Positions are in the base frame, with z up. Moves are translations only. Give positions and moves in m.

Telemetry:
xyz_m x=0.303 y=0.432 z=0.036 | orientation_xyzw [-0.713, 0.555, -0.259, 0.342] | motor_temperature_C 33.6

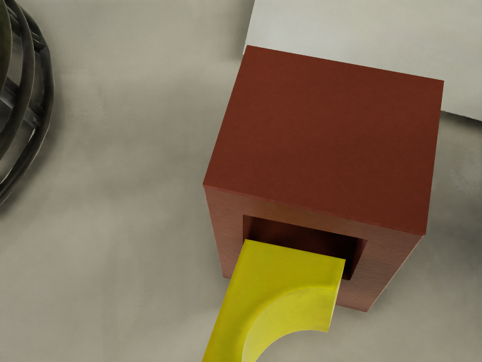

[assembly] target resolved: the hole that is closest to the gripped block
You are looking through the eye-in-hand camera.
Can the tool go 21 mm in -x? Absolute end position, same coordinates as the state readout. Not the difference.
x=0.282 y=0.432 z=0.036
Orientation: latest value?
[-0.713, 0.555, -0.259, 0.342]
